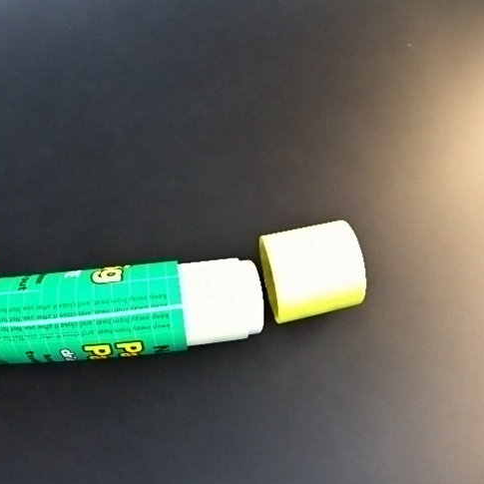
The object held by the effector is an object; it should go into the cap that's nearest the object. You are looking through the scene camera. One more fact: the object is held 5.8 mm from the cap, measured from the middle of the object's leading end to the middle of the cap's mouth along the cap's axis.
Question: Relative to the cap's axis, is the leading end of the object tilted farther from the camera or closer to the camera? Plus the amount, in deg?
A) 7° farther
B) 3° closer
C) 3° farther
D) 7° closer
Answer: A
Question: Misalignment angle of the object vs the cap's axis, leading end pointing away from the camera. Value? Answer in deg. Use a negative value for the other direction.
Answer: +7
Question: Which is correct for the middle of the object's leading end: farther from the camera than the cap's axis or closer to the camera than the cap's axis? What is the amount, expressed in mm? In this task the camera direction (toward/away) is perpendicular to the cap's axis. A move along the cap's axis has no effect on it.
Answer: Hard to tell from this view: somewhere between 6 mm closer and 7 mm farther. I'd look again from closer, or from another side.
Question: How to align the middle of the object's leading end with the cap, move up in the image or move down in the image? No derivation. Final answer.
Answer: up
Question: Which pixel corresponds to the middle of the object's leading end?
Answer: [255, 296]
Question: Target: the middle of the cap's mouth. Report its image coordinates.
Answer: [268, 280]
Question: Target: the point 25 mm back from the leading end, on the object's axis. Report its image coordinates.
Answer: [180, 305]
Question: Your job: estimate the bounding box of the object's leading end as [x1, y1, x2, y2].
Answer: [247, 260, 264, 332]
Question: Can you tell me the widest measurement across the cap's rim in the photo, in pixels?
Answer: 81
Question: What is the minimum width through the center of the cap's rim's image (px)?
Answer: 9
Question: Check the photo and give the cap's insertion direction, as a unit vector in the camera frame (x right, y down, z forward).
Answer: [0.98, -0.20, 0.00]
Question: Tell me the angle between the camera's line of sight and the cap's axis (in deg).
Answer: 84
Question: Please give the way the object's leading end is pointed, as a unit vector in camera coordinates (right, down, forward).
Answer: [0.99, -0.10, 0.12]
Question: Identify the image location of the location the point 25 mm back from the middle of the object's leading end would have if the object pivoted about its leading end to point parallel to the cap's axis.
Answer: [182, 310]
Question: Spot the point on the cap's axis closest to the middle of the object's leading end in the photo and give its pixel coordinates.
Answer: [252, 283]
